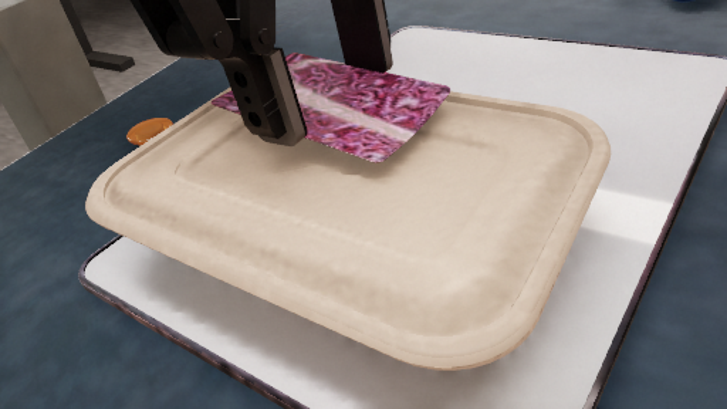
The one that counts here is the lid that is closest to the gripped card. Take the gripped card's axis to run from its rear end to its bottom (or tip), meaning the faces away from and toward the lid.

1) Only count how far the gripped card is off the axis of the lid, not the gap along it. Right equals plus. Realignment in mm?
-3.9 mm
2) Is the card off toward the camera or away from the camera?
away from the camera
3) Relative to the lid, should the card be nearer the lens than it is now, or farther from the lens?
Nearer
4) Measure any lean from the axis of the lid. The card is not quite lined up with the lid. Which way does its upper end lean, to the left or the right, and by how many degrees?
To the right, 5°
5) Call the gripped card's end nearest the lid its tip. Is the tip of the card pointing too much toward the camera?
No
